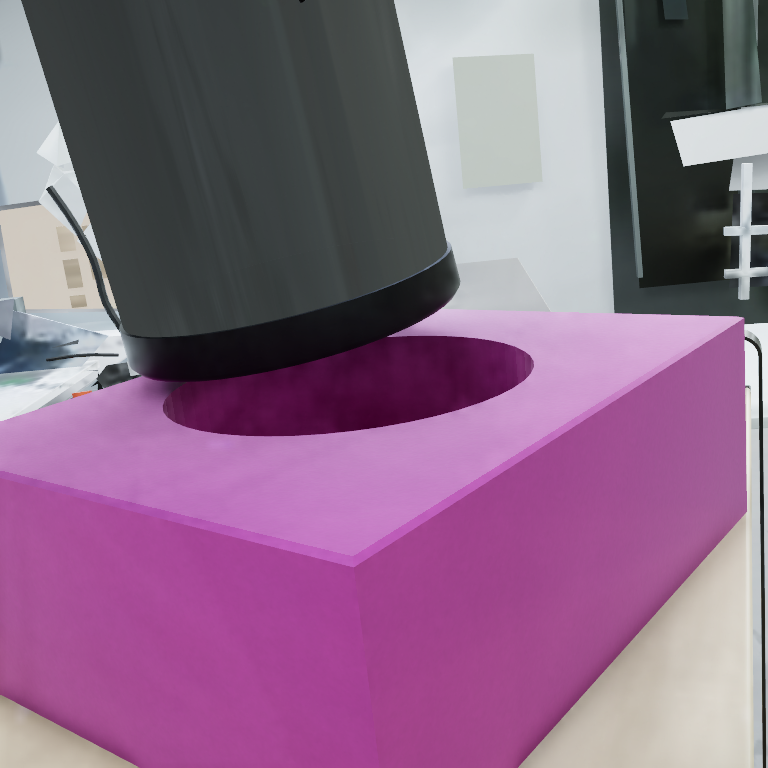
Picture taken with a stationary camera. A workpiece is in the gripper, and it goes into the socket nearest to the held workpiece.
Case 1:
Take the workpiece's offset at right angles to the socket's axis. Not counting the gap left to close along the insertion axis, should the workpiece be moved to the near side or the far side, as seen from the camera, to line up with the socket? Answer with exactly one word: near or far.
near
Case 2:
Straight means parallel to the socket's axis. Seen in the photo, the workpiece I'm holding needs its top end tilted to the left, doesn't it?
No
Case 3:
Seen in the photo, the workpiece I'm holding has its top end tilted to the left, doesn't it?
Yes
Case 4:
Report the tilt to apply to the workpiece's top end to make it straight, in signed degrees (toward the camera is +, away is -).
-3°
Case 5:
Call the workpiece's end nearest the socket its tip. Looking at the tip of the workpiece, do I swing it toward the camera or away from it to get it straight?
Toward
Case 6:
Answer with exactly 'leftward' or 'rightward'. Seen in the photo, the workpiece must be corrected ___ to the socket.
rightward
